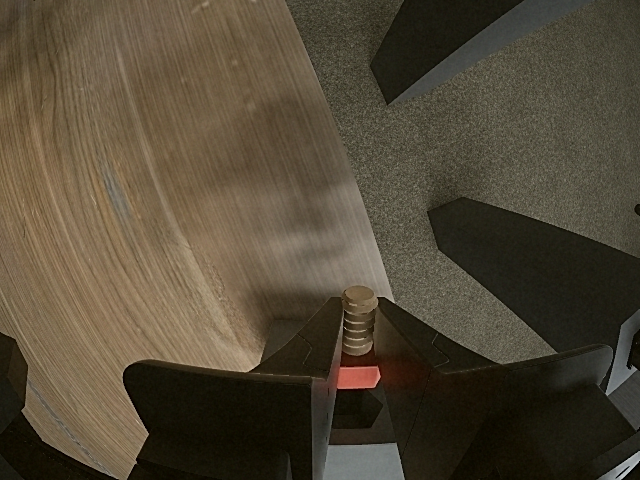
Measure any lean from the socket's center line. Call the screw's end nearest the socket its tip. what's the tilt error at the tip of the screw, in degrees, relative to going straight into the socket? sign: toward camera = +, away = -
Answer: -7°
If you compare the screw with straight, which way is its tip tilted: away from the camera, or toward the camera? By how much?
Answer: Away from the camera, 7 degrees
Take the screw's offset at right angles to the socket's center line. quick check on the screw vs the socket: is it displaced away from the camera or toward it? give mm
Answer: toward the camera, 2.2 mm
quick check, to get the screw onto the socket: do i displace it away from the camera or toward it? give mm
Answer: away from the camera, 2.2 mm
